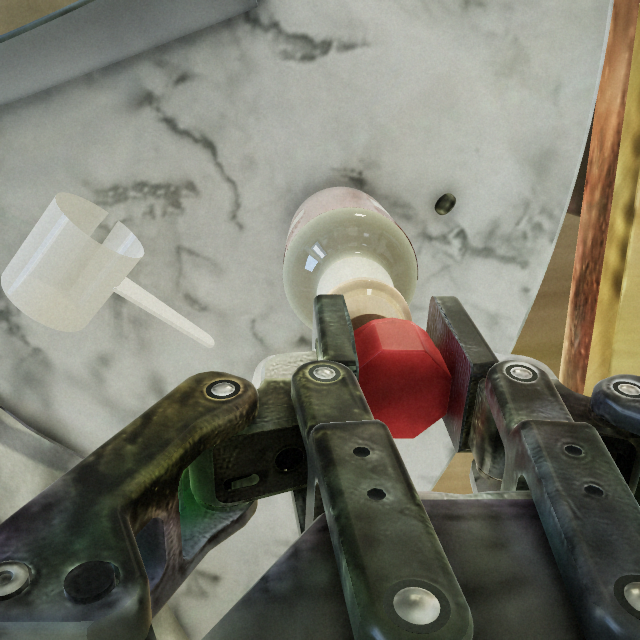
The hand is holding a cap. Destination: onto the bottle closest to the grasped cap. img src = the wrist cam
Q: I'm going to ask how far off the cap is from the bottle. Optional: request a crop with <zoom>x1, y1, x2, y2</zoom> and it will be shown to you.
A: <zoom>300, 300, 460, 460</zoom>
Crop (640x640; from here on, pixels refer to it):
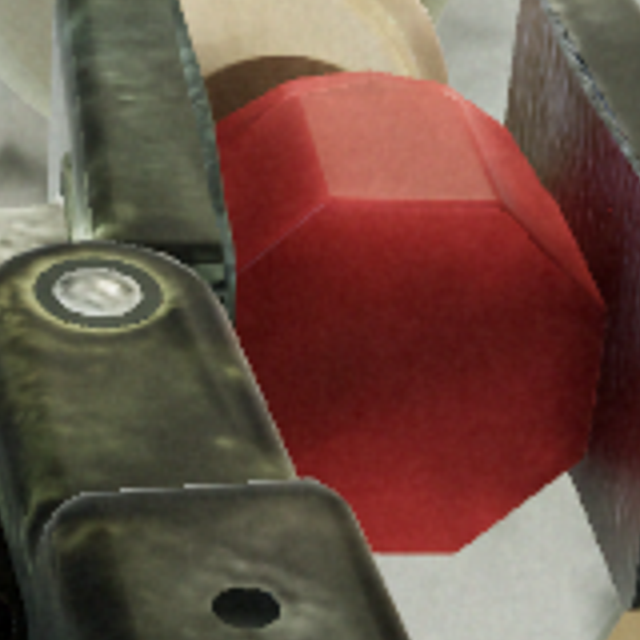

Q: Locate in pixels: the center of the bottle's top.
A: (279, 193)

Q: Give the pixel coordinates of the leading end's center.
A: (349, 249)

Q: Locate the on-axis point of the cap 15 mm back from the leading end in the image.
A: (393, 387)

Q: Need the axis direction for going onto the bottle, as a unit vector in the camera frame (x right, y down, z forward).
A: [-0.02, -0.27, 0.96]

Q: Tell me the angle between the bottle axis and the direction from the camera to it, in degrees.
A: 19 deg

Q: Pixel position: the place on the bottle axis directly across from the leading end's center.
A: (287, 223)

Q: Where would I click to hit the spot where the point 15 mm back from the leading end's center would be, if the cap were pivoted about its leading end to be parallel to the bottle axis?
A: (380, 340)

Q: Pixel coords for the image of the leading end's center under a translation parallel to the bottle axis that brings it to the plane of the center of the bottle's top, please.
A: (339, 218)

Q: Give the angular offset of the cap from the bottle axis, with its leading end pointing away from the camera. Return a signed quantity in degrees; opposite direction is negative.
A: -12

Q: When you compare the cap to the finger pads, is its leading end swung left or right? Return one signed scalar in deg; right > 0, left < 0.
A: 0

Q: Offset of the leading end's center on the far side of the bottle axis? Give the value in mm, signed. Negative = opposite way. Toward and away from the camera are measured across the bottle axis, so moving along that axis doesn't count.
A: 2.7
